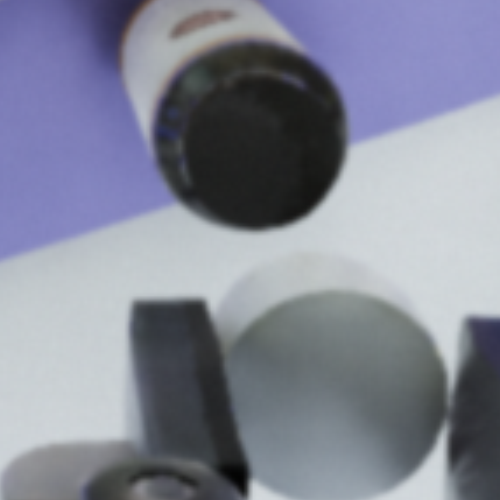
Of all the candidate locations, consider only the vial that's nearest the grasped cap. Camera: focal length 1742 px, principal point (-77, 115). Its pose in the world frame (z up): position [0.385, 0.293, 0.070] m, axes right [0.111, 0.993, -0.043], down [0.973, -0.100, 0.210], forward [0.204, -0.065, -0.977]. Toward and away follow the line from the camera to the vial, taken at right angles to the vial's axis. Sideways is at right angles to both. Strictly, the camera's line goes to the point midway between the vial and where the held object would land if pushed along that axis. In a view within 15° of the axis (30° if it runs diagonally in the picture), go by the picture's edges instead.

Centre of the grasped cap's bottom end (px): (310, 350)
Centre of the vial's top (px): (262, 155)
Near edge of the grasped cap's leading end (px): (260, 262)
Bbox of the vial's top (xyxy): [185, 79, 340, 229]
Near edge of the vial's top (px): (225, 88)
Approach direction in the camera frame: [0.04, -0.21, 0.98]
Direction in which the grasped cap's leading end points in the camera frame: [0.07, -0.20, 0.98]
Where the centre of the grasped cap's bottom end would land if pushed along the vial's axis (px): (258, 249)
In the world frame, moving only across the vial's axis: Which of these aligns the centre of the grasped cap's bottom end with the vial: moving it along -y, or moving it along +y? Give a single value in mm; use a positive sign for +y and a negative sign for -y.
1
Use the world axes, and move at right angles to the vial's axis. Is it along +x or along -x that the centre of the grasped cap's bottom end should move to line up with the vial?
-x
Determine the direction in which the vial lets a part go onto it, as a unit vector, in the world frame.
[0.00, 0.00, -1.00]
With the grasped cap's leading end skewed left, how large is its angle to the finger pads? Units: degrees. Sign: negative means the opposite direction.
-1
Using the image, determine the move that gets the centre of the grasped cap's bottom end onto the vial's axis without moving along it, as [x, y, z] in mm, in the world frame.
[-11.4, 1.3, 0.0]
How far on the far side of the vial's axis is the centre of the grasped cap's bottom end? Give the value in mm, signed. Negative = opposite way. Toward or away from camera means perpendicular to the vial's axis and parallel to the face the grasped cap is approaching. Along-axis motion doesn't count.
10
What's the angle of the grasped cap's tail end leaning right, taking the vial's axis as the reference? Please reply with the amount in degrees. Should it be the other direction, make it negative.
-1
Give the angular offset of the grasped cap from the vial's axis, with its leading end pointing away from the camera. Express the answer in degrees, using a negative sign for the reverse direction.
1
